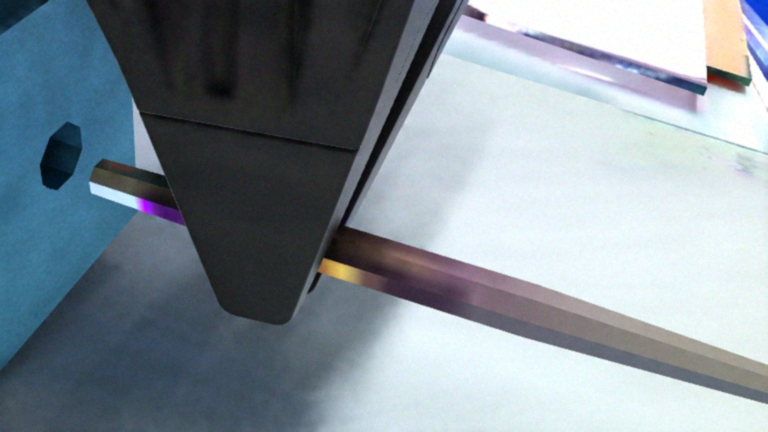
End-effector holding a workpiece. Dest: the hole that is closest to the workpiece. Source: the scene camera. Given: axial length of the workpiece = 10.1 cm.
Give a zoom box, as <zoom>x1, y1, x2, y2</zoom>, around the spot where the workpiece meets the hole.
<zoom>0, 60, 250, 310</zoom>
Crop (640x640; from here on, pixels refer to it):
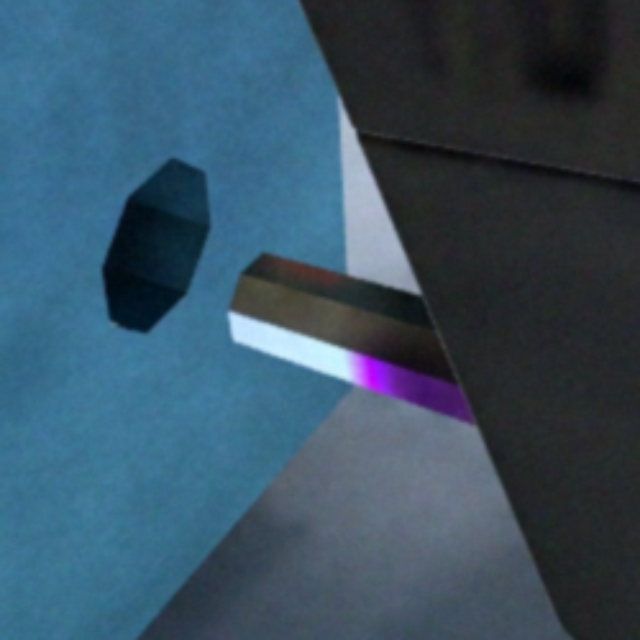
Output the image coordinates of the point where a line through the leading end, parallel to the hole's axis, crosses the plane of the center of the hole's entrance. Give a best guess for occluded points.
x=164, y=267
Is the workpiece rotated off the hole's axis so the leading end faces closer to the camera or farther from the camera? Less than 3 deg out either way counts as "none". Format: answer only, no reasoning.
Farther
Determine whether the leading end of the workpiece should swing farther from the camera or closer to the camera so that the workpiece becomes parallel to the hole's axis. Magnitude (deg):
5 deg closer
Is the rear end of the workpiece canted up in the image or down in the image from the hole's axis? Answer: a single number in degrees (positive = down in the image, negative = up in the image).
-2
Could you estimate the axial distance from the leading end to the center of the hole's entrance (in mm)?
6.2
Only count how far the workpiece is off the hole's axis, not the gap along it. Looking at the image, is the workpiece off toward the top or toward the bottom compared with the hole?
It's off toward the bottom of the image.
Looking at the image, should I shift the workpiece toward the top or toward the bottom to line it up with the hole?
Shift it toward the top of the image.
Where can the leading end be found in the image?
x=257, y=299
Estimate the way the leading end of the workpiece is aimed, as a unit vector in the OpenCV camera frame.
[-0.94, -0.28, 0.20]
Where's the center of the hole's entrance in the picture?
x=158, y=247
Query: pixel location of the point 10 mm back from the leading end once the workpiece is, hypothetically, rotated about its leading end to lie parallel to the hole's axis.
x=409, y=352
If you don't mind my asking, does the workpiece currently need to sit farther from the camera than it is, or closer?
closer
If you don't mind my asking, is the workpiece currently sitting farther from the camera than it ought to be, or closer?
farther
